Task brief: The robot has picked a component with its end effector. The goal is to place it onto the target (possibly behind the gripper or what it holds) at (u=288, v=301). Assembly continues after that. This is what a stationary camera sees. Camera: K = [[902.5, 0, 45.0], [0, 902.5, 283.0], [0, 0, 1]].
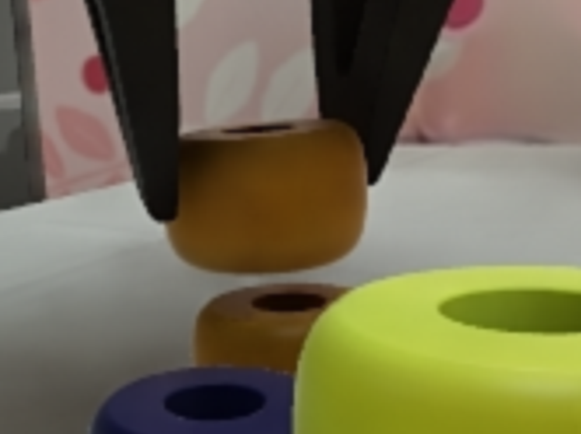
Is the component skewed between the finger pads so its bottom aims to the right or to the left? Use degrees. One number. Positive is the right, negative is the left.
0
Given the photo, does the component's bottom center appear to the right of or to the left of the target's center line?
Left
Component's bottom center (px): [264, 256]
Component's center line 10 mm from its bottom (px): [261, 188]
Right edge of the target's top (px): [381, 298]
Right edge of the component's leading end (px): [357, 251]
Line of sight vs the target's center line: 75°
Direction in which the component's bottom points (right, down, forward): [0.11, 0.97, 0.24]
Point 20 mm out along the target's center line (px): [284, 162]
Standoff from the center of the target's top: 6.2 mm
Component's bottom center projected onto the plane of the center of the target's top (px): [266, 297]
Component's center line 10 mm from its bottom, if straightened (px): [262, 188]
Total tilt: 1°
